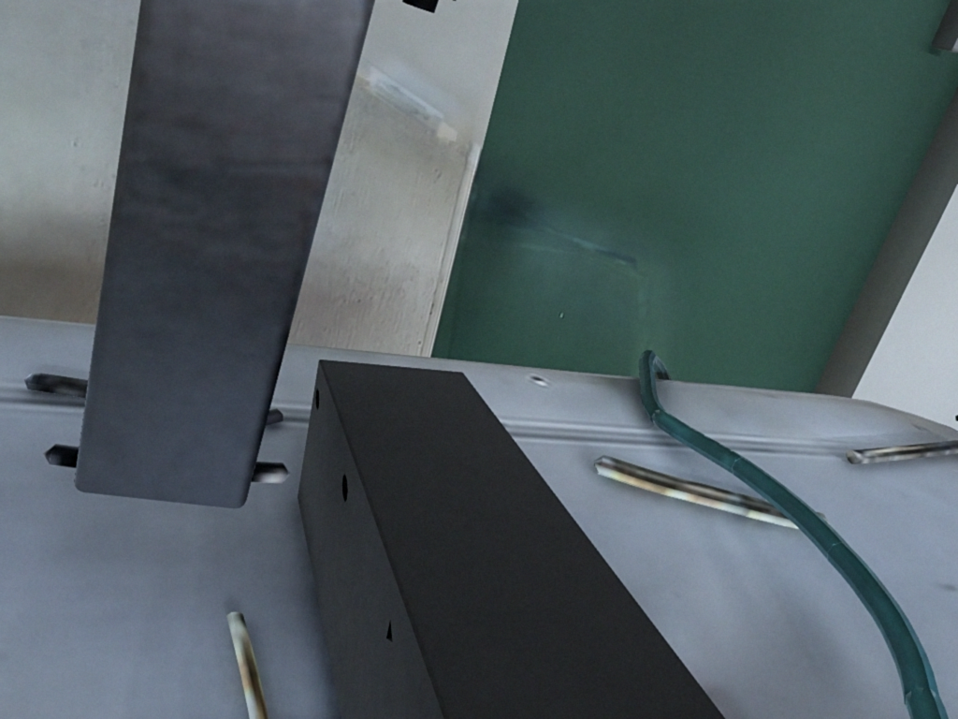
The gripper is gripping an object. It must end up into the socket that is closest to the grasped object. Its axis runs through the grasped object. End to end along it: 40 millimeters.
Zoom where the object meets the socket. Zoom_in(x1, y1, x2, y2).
zoom_in(260, 390, 400, 530)
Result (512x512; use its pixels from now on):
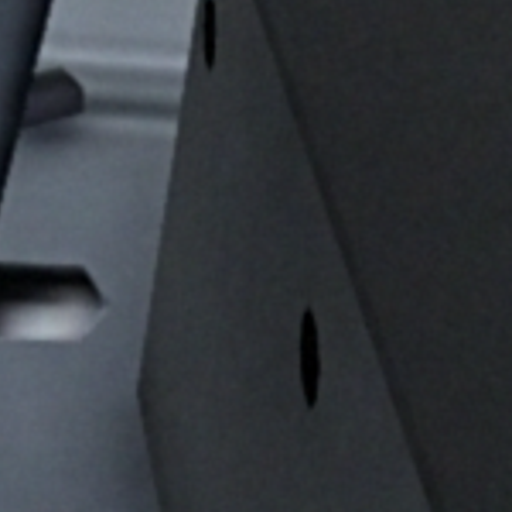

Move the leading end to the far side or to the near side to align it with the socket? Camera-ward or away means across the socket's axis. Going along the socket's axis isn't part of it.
near side

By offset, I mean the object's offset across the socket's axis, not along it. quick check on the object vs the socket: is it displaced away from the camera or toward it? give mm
away from the camera, 4 mm

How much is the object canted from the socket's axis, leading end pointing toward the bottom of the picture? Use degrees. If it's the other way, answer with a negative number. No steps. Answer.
2.1

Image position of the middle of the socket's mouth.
[309, 357]

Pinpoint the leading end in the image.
[112, 306]

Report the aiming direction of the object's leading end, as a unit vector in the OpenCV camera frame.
[0.93, 0.13, 0.35]

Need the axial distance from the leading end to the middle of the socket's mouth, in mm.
9

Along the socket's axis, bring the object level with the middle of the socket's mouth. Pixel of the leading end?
[297, 313]

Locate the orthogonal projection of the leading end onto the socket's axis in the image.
[120, 351]
